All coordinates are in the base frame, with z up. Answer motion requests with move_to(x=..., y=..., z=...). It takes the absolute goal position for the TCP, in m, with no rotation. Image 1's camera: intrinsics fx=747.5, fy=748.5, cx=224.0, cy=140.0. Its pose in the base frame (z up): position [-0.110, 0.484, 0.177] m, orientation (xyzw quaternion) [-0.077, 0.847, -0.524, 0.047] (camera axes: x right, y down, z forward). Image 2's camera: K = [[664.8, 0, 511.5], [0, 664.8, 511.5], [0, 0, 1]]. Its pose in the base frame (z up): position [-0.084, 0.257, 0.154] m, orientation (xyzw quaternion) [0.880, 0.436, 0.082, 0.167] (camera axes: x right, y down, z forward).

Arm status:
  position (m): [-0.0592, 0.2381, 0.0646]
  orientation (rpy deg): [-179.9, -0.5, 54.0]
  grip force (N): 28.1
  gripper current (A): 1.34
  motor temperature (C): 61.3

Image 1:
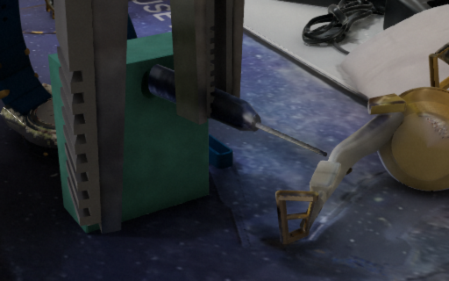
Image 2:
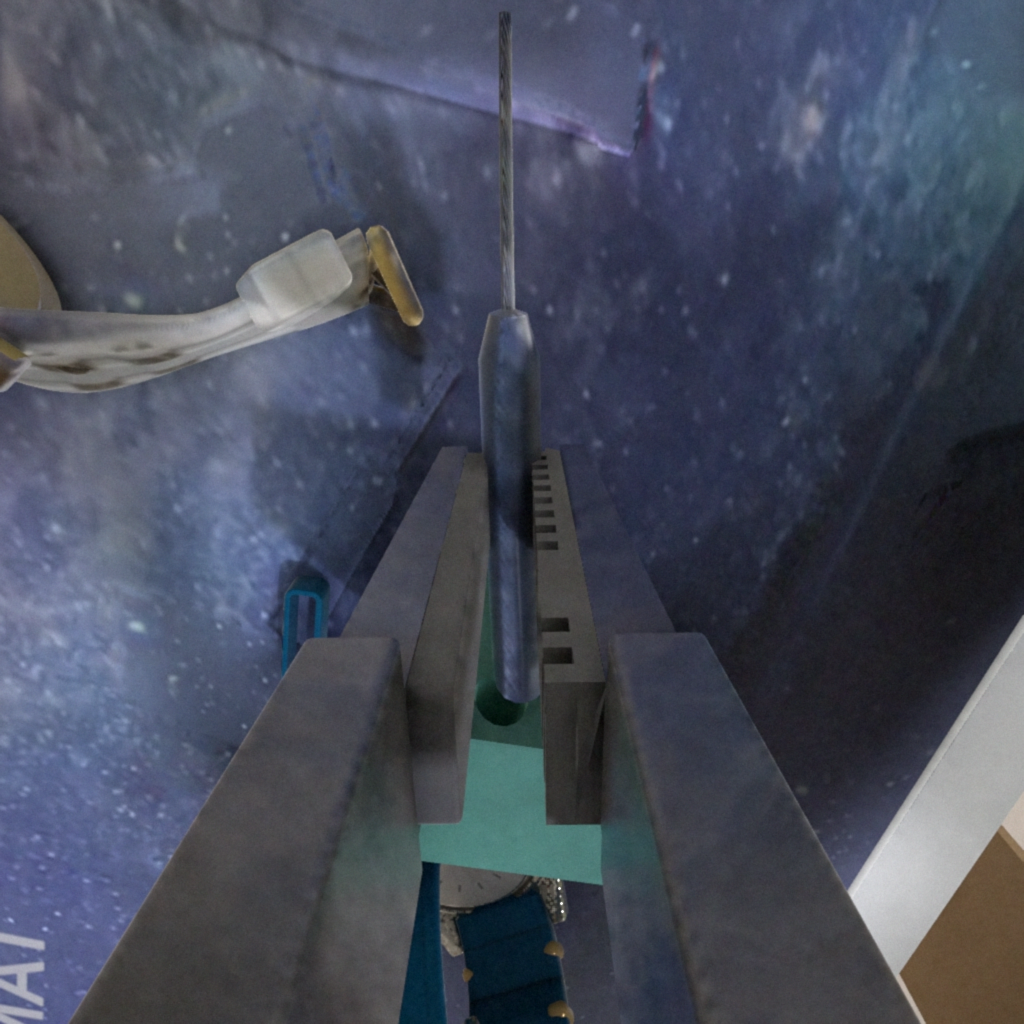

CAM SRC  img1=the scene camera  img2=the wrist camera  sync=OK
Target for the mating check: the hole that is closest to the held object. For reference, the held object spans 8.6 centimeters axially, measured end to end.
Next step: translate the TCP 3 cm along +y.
move_to(x=-0.0592, y=0.2681, z=0.0646)

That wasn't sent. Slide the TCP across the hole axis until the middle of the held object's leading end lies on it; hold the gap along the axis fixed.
move_to(x=-0.0606, y=0.2368, z=0.0596)
